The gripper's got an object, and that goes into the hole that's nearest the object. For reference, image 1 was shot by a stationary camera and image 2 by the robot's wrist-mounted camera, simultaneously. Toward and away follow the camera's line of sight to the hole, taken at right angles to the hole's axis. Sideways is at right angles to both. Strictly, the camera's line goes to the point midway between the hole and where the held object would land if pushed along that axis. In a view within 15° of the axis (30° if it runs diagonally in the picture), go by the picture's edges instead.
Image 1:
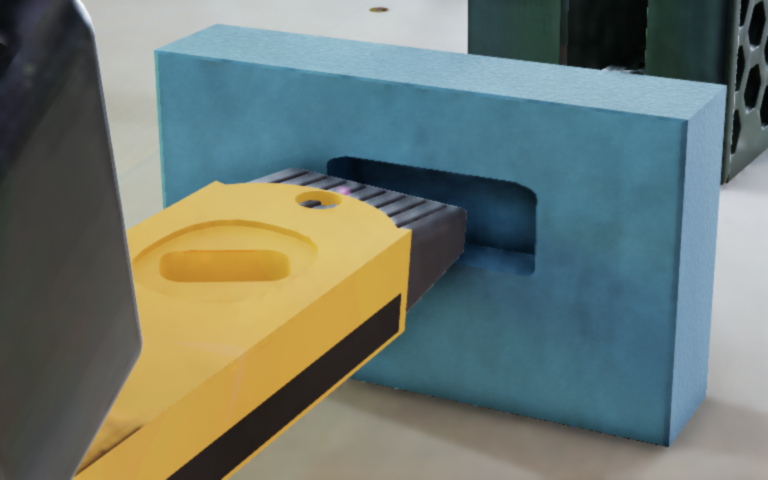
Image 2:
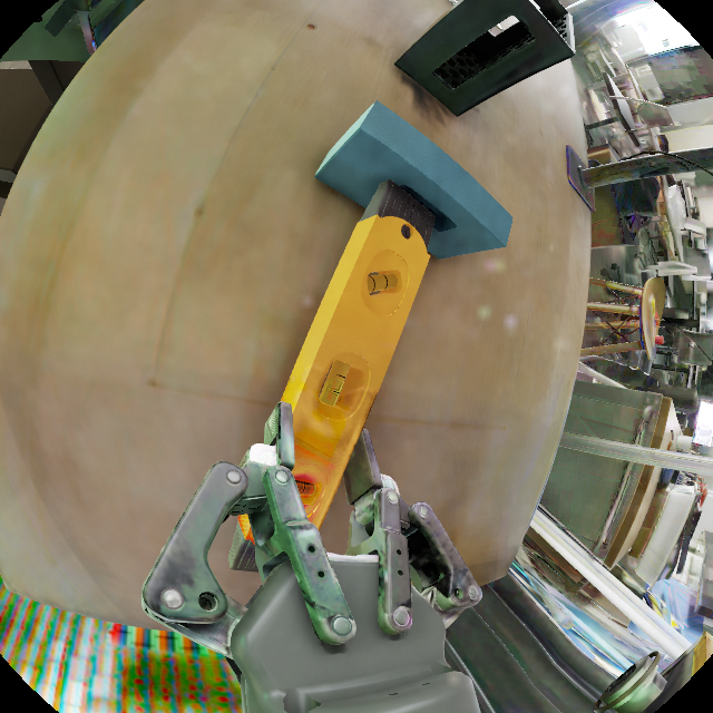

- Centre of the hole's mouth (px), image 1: (428, 214)
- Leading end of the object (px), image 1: (377, 207)
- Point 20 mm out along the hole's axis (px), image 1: (382, 248)
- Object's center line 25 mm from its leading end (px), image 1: (316, 249)
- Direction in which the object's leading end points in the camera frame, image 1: [0.45, -0.33, 0.83]
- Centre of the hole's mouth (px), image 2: (423, 209)
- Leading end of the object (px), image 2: (409, 199)
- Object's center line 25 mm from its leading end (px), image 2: (395, 232)
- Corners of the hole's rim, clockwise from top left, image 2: (386, 193), (404, 183), (459, 226), (439, 232)
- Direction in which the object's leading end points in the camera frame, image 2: [0.37, -0.92, 0.08]
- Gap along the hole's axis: 0 mm
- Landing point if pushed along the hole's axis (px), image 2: (409, 199)
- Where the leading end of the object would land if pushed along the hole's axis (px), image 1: (377, 207)

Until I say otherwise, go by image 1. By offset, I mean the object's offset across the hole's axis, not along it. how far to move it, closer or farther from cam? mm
closer, 9 mm

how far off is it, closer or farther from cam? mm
farther, 9 mm

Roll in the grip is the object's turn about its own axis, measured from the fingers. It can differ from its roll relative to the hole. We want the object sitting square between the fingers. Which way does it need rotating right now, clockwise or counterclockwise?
It needs rotating counterclockwise, by 5°.

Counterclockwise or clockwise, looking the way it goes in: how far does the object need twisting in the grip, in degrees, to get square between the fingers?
counterclockwise, 5 degrees

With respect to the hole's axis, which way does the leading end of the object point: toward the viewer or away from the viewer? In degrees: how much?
0 deg

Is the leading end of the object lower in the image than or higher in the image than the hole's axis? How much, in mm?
7 mm higher

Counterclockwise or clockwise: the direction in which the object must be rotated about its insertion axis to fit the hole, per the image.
counterclockwise

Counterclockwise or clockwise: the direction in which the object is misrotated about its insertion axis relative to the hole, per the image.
clockwise
